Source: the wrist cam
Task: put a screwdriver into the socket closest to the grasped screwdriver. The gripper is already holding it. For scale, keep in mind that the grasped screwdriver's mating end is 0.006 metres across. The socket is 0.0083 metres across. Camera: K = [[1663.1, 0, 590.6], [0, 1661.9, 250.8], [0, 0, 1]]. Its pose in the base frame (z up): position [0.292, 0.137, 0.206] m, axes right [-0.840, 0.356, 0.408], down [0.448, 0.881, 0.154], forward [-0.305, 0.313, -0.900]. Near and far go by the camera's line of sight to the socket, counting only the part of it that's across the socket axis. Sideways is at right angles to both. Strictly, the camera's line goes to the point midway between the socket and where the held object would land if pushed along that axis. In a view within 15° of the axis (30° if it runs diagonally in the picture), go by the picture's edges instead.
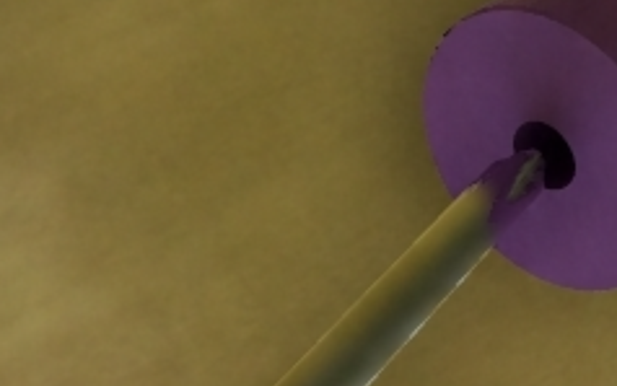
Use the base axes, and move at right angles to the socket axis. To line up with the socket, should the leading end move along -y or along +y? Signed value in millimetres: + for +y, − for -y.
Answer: 0.4
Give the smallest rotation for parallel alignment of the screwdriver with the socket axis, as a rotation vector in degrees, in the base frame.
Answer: [2, 9, -4]
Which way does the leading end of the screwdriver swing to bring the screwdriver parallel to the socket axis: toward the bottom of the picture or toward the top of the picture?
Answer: down
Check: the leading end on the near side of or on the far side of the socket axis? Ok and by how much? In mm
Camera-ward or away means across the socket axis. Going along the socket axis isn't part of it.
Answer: 0.3 mm to the near side
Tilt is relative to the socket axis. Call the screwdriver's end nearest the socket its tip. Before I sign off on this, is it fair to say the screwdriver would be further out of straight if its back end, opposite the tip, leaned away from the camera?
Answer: No
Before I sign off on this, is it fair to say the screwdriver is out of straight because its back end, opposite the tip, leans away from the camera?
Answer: No
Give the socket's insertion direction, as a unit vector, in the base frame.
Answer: [-0.89, 0.00, -0.45]
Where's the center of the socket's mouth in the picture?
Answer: (544, 155)
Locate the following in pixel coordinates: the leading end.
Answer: (535, 158)
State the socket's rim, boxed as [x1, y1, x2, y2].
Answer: [513, 121, 575, 189]
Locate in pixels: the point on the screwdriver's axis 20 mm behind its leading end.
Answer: (446, 253)
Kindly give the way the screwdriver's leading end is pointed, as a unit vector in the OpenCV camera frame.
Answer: [0.41, -0.51, 0.75]
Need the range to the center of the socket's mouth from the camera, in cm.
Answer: 18.1 cm
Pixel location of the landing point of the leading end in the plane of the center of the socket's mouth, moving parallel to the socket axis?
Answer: (543, 152)
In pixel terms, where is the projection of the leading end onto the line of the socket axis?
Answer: (535, 161)
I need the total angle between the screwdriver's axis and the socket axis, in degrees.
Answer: 10
